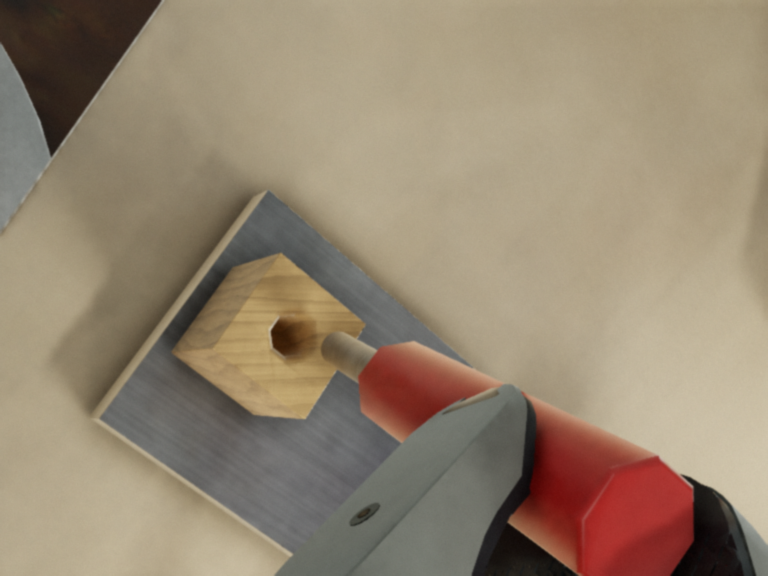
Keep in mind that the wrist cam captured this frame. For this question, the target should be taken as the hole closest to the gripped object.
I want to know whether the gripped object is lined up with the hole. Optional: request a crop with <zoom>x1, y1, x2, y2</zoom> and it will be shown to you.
<zoom>250, 220, 440, 410</zoom>
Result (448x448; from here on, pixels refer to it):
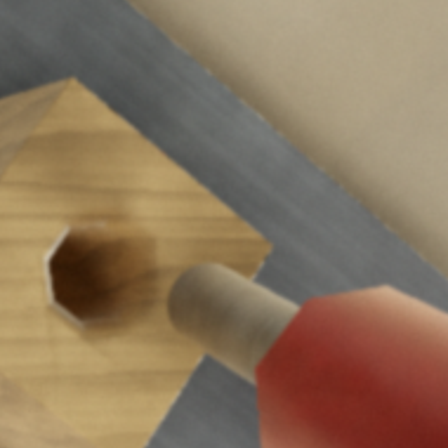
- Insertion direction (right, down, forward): [-0.49, 0.09, 0.87]
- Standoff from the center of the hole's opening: 8.3 mm

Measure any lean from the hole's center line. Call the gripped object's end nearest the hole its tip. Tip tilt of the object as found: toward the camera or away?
As found, the tip is tilted 9° away from the camera.

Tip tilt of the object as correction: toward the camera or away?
As correction, the tip should be tilted 9° toward the camera.
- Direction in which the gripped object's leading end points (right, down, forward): [-0.37, -0.13, 0.92]

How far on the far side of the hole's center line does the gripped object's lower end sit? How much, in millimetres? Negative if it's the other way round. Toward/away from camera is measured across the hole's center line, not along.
7.7
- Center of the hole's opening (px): [101, 273]
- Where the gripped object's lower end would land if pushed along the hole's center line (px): [169, 304]

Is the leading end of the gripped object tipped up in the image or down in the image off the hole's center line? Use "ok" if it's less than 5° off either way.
Up

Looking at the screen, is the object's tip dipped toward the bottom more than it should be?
No
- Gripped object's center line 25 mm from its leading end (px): [289, 353]
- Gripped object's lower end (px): [204, 302]
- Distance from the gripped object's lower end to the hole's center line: 8.7 mm
